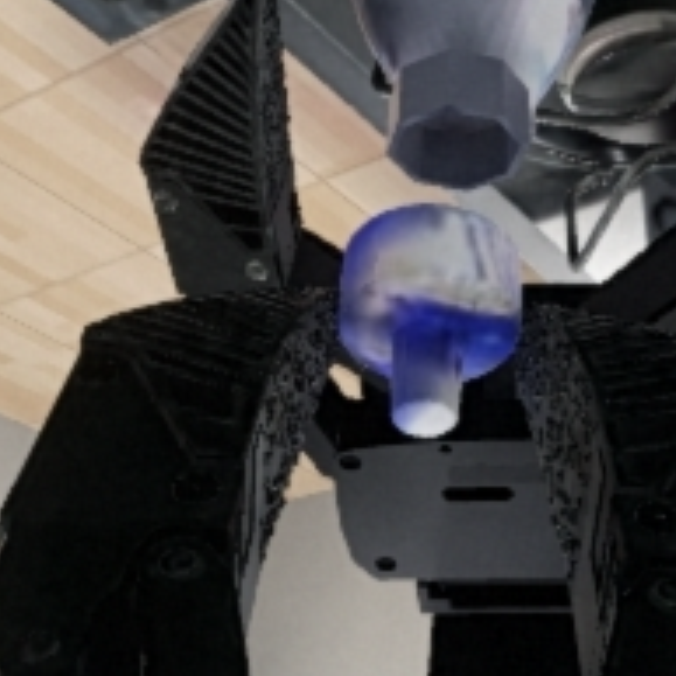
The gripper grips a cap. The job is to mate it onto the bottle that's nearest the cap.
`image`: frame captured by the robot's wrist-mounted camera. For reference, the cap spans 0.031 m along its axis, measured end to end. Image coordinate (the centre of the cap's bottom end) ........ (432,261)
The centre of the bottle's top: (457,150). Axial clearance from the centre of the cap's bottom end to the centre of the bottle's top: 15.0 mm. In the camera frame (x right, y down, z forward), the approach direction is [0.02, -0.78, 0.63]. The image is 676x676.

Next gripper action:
Swing the cap's tail end 9° away from the camera, pivoting on its leading end. Shift the cap 4 mm right and 11 mm towards the camera. Then slide it straight on.

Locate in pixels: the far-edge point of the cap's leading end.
(430,315)

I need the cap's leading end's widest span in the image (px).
176 px

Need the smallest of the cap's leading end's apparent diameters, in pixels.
114 px

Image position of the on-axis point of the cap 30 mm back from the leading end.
(424,414)

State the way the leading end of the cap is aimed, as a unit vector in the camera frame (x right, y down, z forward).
[0.02, -0.66, 0.75]

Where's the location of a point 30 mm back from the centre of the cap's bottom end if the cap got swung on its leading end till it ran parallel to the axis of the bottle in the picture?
(425,429)

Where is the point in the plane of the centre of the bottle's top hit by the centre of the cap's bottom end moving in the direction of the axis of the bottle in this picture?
(434,188)

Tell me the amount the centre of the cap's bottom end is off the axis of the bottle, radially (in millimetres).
12 mm
